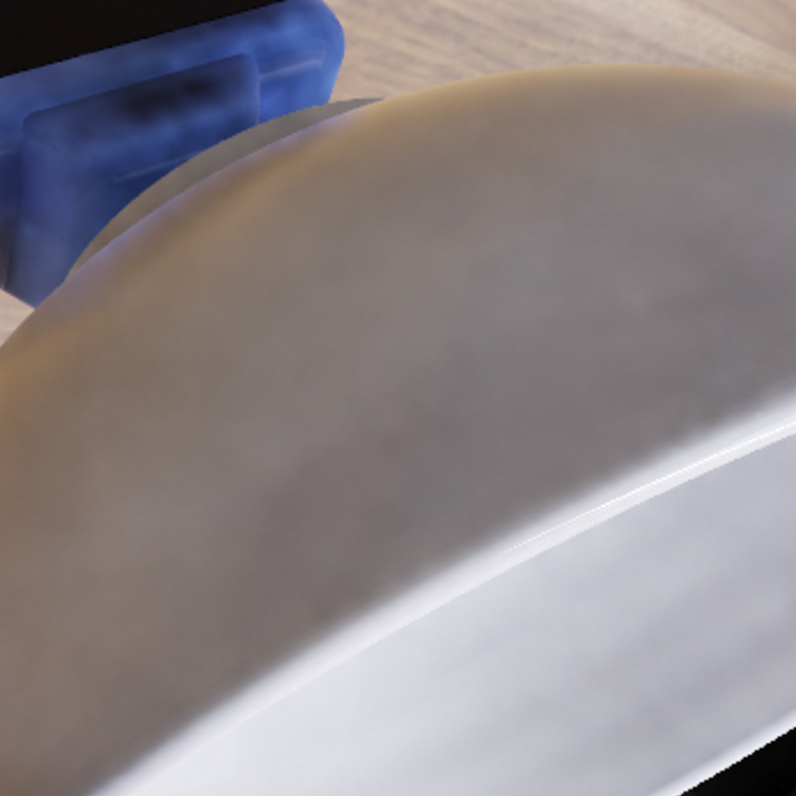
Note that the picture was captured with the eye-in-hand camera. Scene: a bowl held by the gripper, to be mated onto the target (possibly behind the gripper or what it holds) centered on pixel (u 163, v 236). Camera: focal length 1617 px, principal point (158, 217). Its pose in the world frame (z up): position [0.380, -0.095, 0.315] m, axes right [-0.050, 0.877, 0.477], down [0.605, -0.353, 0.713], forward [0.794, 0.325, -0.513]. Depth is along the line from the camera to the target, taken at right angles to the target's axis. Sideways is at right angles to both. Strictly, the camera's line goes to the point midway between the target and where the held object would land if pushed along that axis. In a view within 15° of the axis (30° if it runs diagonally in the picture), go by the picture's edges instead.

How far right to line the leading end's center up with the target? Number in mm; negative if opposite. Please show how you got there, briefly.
Leading end at (265, 259), target at (163, 236)
Gap along the axis ≈ 10.5 mm
Pushed straight on, it lands at (221, 197)
Its miss has a component of 69.7 px right
Scale that way ≈ 8.2 px/mm
Offset = 69.7 / 8.2 = 8.5 mm
So: -8.5
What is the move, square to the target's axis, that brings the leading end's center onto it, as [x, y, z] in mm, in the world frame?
[3.3, -7.9, 0.0]
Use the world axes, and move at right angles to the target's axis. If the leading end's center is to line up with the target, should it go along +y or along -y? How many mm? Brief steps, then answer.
Move right ≈ -8.5 mm, along [-0.40, 0.92, 0.00]
Move farther from the camera ≈ -0.1 mm, along [0.92, 0.40, 0.00]
y: -8.5 × 0.92 + -0.1 × 0.4 = -7.9 mm
So: 7.9 mm -y
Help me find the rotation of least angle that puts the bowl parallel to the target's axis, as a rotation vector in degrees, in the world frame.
[-5, -1, 0]
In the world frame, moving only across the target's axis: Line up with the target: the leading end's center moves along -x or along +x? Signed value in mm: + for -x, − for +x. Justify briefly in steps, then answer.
Move right ≈ -8.5 mm, along [-0.40, 0.92, 0.00]
Move farther from the camera ≈ -0.1 mm, along [0.92, 0.40, 0.00]
x: -8.5 × -0.4 + -0.1 × 0.92 = 3.3 mm
So: -3.3
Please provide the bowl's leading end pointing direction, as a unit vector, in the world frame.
[-0.02, 0.09, -1.00]
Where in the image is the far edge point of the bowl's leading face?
(317, 343)
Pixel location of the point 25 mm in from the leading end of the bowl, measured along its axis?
(363, 433)
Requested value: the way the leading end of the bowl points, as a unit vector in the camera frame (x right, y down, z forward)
[-0.40, -0.76, 0.52]
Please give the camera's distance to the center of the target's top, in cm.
19.7 cm
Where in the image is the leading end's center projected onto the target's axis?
(206, 299)
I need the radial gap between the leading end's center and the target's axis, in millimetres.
8.5
